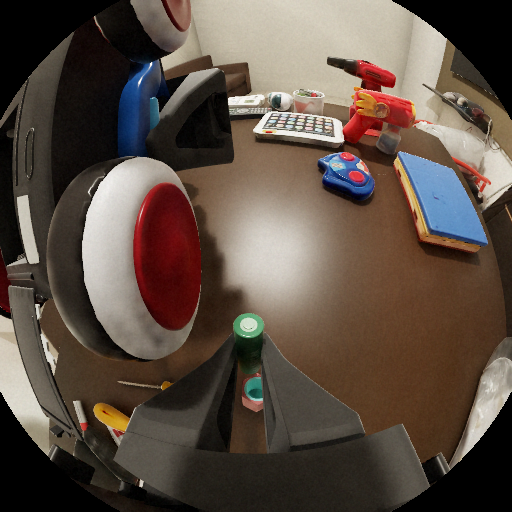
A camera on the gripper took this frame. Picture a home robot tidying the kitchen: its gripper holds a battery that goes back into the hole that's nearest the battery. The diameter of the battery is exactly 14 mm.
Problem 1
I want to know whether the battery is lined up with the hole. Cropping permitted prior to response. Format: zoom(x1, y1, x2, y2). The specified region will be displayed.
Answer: zoom(200, 300, 320, 420)
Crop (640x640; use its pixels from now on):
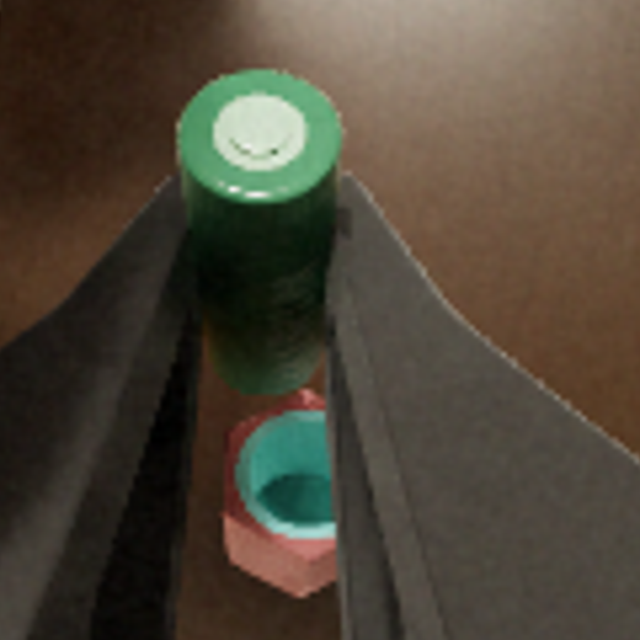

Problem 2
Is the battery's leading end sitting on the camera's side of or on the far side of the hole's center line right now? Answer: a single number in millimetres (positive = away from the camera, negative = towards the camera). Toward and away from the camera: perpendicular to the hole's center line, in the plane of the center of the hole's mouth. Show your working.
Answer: Leading end at (264, 346), hole at (308, 473)
Gap along the axis ≈ 29.4 mm
Pushed straight in, it lands at (263, 417)
Its miss has a component of 52.4 px away from the camera
Scale that way ≈ 6.31 px/mm
Offset = 52.4 / 6.31 = 8.3 mm
Answer: 8.3

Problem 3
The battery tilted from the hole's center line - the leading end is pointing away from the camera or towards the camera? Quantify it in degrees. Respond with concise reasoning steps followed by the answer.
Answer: Leading end at (264, 346)
50 mm back along its center line: (259, 127)
If it were straight, that would be at (268, 125)
The difference has a component of 2.0 px towards the camera
At about 9.78 px/mm, that's 2.0 / 9.78 = 0.2 mm
Its back end leans asin(0.2 / 50) = 0° that way
Answer: 0 deg

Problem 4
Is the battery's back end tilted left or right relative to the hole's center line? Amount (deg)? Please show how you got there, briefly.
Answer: Leading end at (264, 346)
50 mm back along its center line: (259, 127)
If it were straight, that would be at (268, 125)
The difference has a component of 9.1 px left
At about 11.96 px/mm, that's 9.1 / 11.96 = 0.8 mm
Its back end leans asin(0.8 / 50) = 1° that way, so its leading end points right
Answer: left, 1 deg
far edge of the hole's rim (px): (311, 420)
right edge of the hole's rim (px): (367, 476)
